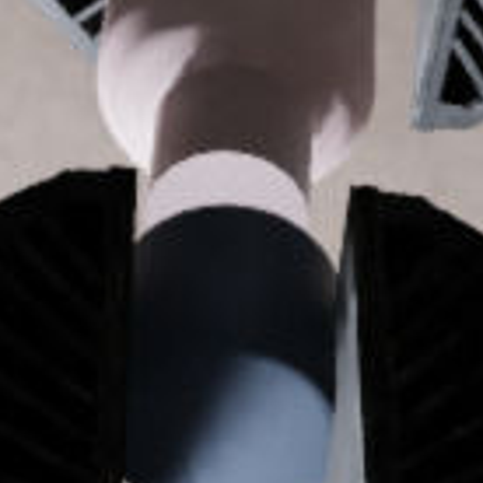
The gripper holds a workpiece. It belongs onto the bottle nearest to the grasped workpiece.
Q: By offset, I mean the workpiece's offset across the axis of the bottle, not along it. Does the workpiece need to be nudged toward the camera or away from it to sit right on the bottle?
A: Away from it
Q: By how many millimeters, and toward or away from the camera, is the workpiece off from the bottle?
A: 4 mm toward the camera.
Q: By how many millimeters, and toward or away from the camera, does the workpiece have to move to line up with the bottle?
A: 4 mm away from the camera.
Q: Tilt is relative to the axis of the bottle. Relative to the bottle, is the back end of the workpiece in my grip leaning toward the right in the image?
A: Yes
